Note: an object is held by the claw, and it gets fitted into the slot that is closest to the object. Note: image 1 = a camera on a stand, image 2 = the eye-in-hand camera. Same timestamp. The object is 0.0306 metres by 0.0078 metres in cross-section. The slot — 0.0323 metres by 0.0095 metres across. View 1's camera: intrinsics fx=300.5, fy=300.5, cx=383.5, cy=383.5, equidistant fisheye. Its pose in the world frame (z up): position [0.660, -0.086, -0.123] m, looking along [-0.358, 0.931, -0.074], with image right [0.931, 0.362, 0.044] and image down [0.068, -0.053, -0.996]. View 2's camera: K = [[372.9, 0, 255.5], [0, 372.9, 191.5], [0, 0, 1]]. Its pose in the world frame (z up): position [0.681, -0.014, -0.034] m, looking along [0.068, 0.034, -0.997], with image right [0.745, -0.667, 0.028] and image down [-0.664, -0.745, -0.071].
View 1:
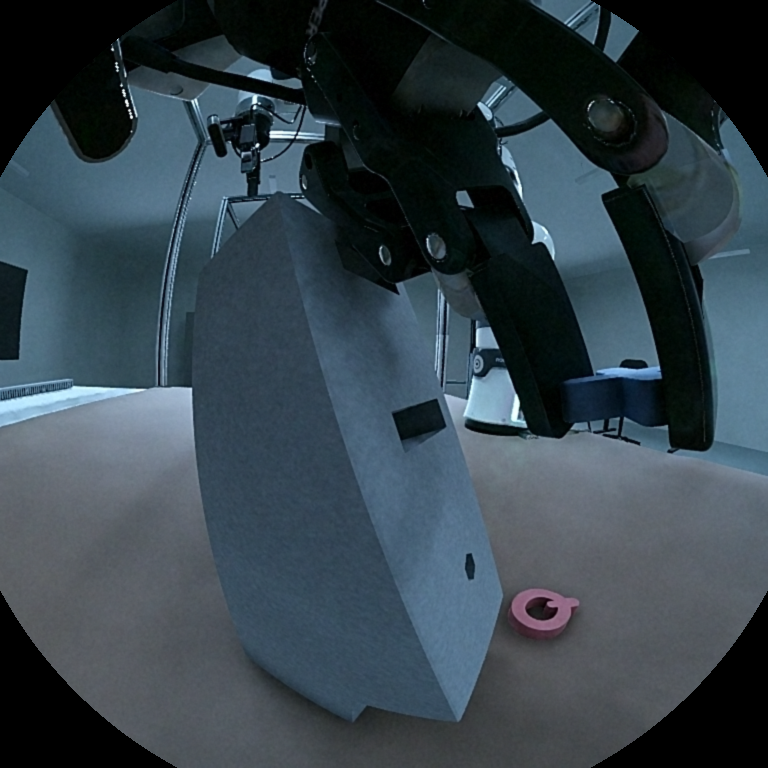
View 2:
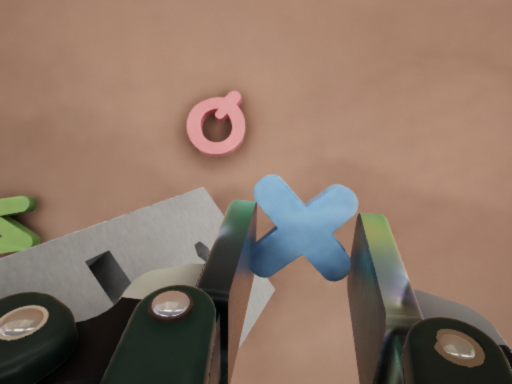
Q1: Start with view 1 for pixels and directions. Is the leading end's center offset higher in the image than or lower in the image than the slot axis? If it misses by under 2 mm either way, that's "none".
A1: lower
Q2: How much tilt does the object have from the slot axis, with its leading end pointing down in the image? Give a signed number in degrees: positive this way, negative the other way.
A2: -11
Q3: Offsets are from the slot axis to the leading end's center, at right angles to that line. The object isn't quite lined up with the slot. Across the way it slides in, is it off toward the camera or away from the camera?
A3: toward
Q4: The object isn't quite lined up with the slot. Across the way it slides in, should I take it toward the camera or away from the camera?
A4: away
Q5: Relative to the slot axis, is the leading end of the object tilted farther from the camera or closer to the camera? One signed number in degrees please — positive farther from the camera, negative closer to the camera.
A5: -7
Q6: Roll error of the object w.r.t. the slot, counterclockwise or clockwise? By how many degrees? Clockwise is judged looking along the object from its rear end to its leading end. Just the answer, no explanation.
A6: 4° counterclockwise
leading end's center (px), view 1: (561, 402)
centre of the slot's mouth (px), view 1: (424, 420)
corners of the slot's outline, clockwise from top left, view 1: (391, 411), (437, 398), (446, 427), (404, 453)
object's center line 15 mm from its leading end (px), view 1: (626, 392)
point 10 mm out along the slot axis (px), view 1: (459, 409)
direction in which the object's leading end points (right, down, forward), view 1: [-0.92, 0.13, 0.37]
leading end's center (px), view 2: (253, 267)
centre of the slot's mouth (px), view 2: (130, 304)
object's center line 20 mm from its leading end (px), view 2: (314, 215)
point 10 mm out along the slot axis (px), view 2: (155, 287)
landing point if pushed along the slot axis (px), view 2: (161, 325)
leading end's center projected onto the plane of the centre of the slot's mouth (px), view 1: (416, 448)
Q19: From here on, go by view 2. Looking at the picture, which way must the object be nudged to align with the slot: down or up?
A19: Up
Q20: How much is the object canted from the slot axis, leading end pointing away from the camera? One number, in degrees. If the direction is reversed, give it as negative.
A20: -11
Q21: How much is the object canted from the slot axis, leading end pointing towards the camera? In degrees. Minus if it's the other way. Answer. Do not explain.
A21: 11
